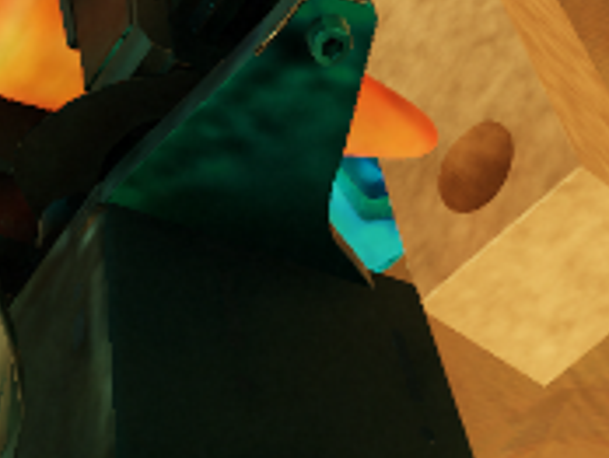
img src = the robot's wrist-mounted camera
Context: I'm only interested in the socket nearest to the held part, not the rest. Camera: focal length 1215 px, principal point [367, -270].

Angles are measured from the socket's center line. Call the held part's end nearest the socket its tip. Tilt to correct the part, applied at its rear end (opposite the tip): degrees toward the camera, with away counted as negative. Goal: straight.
-3°

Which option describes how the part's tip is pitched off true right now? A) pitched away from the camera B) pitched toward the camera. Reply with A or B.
A

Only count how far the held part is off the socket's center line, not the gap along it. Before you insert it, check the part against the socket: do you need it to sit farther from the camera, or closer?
Closer

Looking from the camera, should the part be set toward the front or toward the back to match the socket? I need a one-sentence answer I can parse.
It should be set toward the front.

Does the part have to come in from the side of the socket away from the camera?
Yes

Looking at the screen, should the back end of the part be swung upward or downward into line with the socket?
upward

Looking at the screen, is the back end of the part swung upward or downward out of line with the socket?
downward

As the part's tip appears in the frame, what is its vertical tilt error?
Tip tilted up
